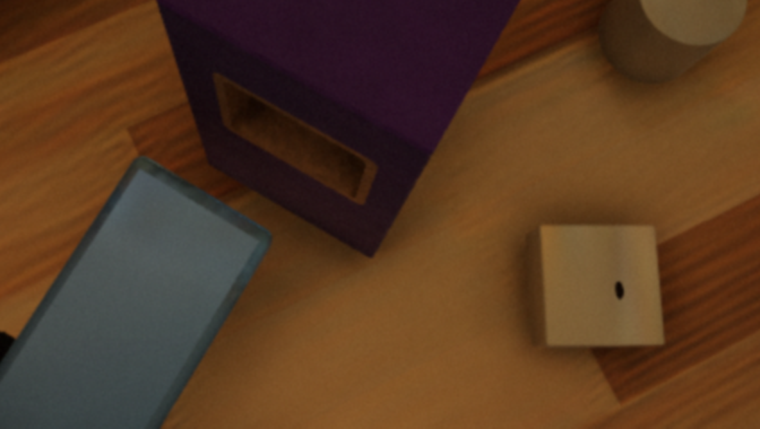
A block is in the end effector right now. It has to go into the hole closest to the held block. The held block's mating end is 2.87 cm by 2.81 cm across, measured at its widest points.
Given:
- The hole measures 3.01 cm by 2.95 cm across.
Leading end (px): [209, 201]
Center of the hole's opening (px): [293, 143]
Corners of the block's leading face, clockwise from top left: [138, 149], [277, 234], [271, 245], [152, 173]
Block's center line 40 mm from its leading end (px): [91, 390]
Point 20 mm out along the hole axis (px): [239, 232]
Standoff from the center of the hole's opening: 18 mm
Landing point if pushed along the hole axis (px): [259, 123]
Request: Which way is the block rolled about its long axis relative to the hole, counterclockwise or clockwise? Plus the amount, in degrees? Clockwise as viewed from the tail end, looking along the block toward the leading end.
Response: Clockwise, 6 degrees
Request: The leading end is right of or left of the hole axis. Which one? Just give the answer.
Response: Left
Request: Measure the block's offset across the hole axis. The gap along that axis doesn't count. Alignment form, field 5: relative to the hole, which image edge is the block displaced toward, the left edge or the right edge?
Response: Left edge
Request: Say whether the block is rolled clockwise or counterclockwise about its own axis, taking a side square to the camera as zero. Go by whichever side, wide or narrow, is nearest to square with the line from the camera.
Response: Counterclockwise
